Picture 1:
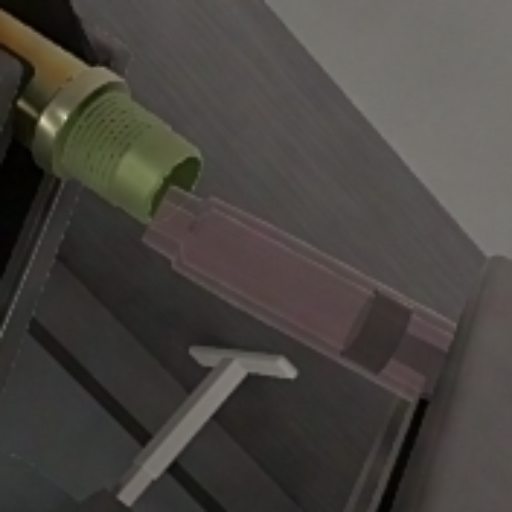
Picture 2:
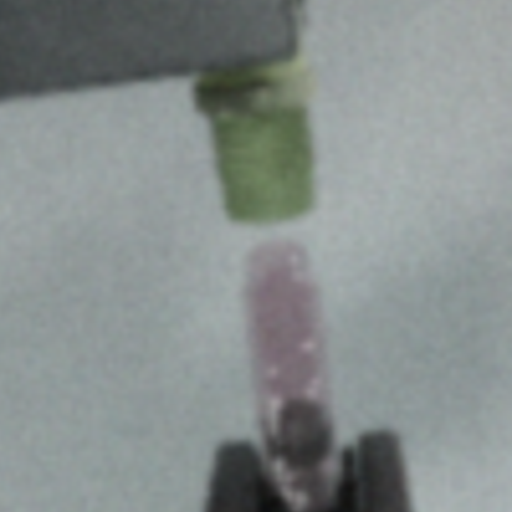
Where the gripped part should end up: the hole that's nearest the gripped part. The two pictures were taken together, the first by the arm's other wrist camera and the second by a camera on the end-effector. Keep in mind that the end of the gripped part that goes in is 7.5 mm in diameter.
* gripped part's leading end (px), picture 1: [156, 212]
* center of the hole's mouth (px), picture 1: [175, 189]
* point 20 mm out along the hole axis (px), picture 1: [353, 313]
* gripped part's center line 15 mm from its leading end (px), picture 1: [310, 296]
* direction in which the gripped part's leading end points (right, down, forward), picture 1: [-0.88, -0.48, 0.02]
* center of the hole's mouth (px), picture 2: [272, 211]
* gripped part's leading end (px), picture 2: [277, 258]
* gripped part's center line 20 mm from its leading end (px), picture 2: [297, 423]
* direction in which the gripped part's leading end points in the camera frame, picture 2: [-0.12, -0.88, -0.46]
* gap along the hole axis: 2.5 mm
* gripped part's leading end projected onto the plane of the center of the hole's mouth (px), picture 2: [273, 232]
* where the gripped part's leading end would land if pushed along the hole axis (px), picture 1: [134, 197]
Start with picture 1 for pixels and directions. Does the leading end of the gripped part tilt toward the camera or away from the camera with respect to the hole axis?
toward
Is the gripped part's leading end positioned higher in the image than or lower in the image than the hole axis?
lower
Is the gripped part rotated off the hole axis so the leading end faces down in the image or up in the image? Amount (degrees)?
down, 7°
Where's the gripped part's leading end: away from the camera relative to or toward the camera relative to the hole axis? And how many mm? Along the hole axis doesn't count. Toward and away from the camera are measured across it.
toward, 6.7 mm
